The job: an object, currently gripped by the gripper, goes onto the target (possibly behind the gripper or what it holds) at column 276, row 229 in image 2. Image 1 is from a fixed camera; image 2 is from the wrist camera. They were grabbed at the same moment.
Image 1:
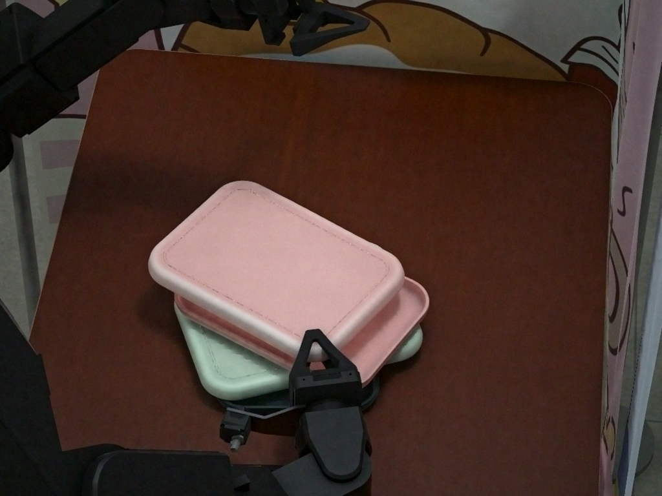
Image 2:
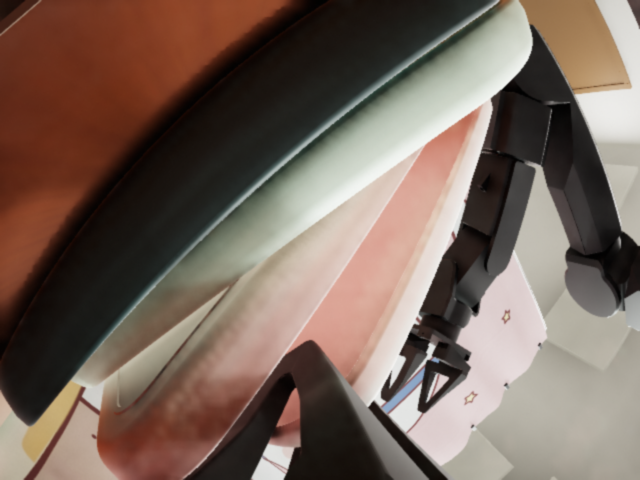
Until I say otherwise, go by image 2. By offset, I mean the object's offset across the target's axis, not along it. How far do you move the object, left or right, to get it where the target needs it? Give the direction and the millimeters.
27 mm left
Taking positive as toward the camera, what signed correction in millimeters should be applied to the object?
+16 mm
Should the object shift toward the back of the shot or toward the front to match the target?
Toward the front
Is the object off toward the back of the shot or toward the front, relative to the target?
Toward the back
